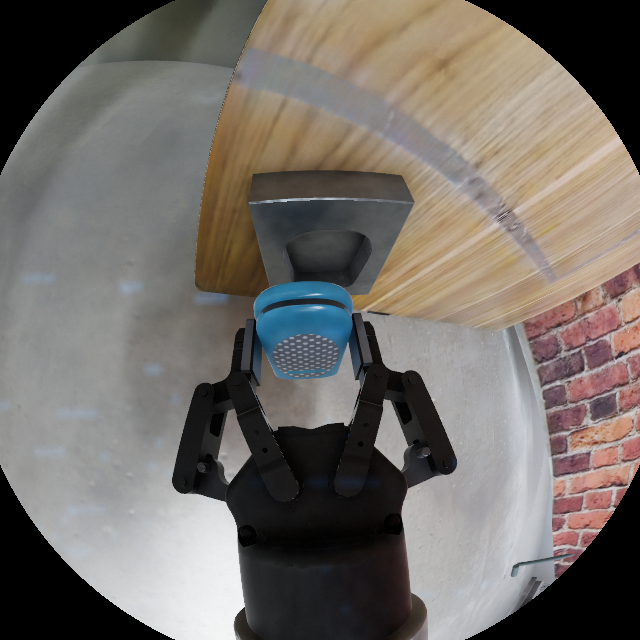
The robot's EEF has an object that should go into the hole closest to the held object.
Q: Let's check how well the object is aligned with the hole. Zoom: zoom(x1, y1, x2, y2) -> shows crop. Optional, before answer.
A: zoom(170, 170, 440, 440)
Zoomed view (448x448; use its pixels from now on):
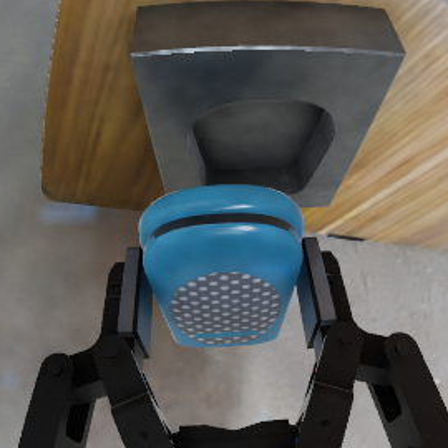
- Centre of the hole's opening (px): (259, 157)
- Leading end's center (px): (221, 244)
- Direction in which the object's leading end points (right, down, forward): [-0.08, -0.86, 0.50]
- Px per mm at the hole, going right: 2.3
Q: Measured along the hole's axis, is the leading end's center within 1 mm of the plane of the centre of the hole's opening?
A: No
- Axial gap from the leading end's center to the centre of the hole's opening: 39.0 mm
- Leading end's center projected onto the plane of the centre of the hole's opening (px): (216, 158)
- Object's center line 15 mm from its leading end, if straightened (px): (224, 281)
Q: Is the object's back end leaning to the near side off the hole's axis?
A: Yes
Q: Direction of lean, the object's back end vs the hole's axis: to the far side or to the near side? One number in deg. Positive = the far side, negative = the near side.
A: -10
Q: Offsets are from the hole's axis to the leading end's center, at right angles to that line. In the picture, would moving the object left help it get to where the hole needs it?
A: No
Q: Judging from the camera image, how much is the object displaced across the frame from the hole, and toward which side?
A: 18.6 mm toward the left
